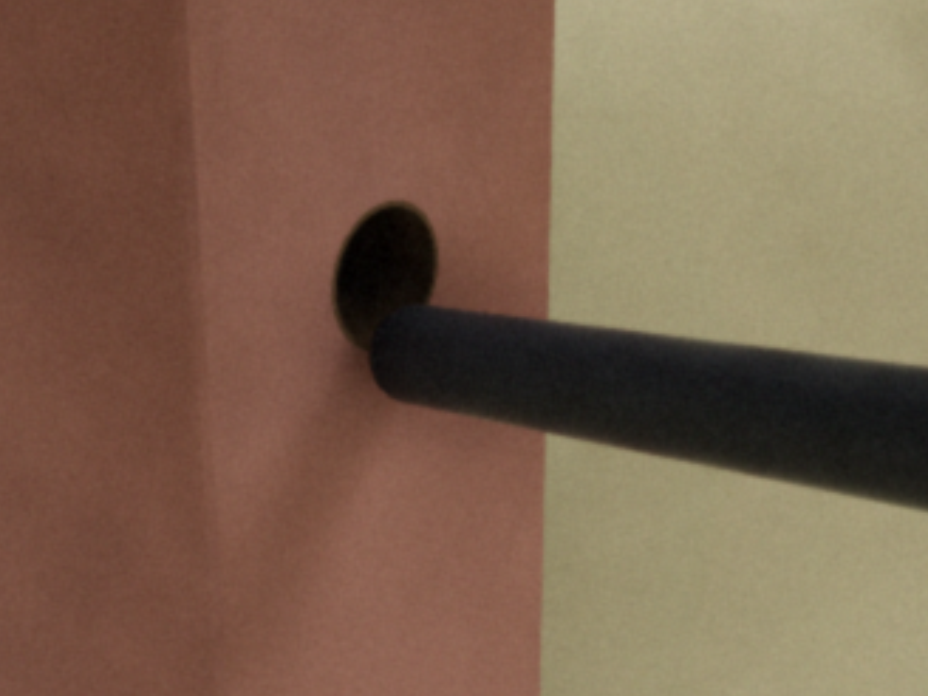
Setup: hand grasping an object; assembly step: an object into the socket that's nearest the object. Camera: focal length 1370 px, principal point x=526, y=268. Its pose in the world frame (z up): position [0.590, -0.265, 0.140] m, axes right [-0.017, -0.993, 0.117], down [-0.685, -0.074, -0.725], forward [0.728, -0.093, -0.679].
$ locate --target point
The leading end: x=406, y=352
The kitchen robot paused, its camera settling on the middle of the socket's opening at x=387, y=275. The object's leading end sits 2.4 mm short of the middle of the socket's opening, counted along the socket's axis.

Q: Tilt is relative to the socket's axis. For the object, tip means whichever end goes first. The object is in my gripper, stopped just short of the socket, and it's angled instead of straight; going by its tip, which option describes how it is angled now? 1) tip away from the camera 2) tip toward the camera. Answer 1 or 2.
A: 1
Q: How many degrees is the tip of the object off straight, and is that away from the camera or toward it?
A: 13°, away from the camera
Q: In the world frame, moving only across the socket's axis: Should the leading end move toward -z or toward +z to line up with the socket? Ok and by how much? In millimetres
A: +z, 3.2 mm
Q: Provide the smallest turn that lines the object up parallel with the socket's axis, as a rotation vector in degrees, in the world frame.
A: [11, -6, 5]
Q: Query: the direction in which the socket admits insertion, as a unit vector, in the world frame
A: [0.58, 0.74, -0.34]
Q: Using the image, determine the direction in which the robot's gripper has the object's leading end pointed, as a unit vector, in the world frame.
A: [0.59, 0.61, -0.54]
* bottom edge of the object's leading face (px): x=394, y=401
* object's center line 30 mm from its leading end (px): x=862, y=428
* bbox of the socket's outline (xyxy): [336, 206, 434, 343]
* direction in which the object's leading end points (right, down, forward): [-0.67, -0.06, 0.74]
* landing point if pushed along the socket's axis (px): x=376, y=342
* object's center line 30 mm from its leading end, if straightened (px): x=913, y=517
